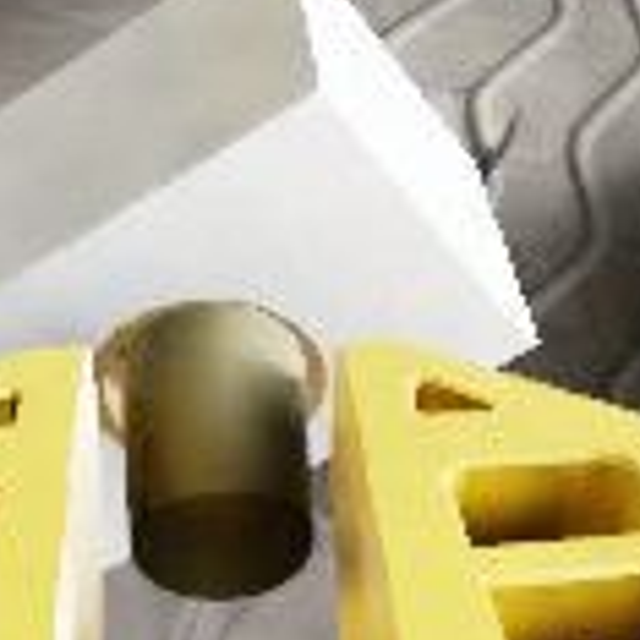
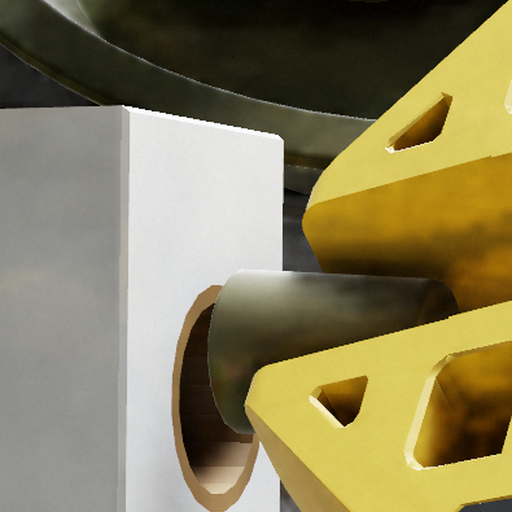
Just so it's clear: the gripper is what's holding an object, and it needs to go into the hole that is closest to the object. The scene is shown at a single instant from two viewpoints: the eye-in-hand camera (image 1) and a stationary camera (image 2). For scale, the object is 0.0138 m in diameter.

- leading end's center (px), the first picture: [211, 367]
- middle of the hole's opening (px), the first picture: [206, 389]
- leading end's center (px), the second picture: [240, 351]
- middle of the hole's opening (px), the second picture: [218, 398]
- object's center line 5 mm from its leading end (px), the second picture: [294, 352]
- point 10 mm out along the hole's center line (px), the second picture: [326, 399]
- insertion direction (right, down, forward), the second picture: [-0.91, -0.01, 0.41]
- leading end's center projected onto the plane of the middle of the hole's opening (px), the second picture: [194, 351]
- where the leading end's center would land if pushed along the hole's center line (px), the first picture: [208, 331]
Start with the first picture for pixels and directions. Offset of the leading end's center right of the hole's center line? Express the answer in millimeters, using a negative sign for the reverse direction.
1
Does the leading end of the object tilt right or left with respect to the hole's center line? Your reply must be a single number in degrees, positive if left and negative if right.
-0.9
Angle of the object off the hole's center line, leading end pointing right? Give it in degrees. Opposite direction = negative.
0.9
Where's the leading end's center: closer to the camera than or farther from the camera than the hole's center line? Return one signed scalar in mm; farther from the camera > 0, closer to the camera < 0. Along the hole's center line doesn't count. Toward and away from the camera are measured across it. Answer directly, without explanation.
-6
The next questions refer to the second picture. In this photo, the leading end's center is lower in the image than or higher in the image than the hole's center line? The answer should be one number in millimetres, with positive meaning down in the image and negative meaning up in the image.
-4
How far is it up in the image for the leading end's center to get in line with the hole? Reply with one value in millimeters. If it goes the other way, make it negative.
-4
